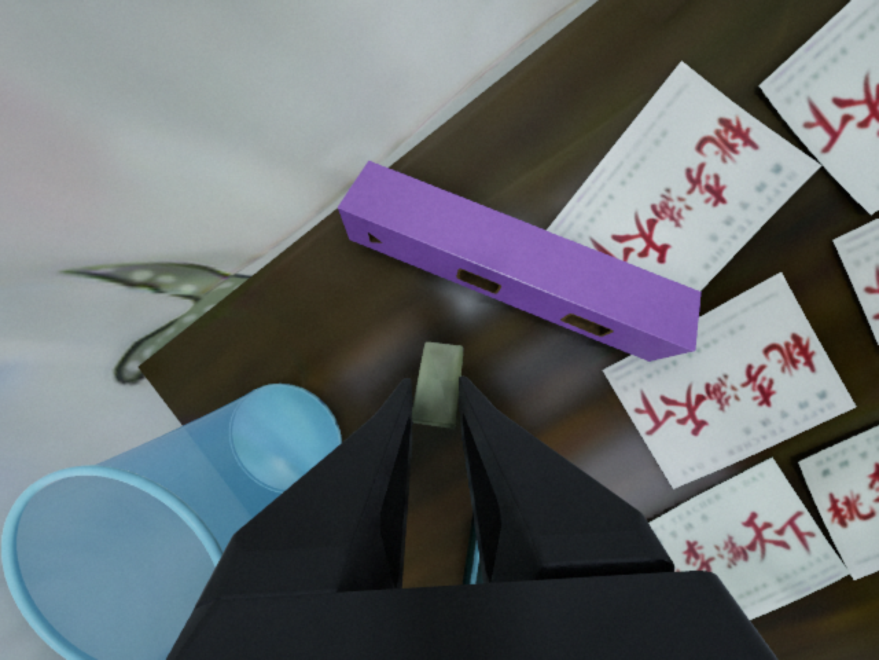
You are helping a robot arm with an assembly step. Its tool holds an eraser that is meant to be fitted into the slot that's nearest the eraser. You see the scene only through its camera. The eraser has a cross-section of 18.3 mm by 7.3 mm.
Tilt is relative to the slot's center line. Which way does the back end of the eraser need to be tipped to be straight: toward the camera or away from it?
The back end needs to be tipped away from the camera.
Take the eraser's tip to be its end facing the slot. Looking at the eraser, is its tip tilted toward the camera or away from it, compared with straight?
away
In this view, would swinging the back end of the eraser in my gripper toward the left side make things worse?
No
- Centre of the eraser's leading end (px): [444, 346]
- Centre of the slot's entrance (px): [478, 281]
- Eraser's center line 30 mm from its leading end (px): [435, 409]
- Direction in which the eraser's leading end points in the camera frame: [0.14, -0.85, 0.51]
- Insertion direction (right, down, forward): [0.37, -0.87, 0.31]
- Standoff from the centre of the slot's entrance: 36.6 mm
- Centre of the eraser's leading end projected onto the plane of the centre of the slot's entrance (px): [470, 282]
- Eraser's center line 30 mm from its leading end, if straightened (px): [419, 407]
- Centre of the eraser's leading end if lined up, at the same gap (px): [452, 347]
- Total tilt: 18°
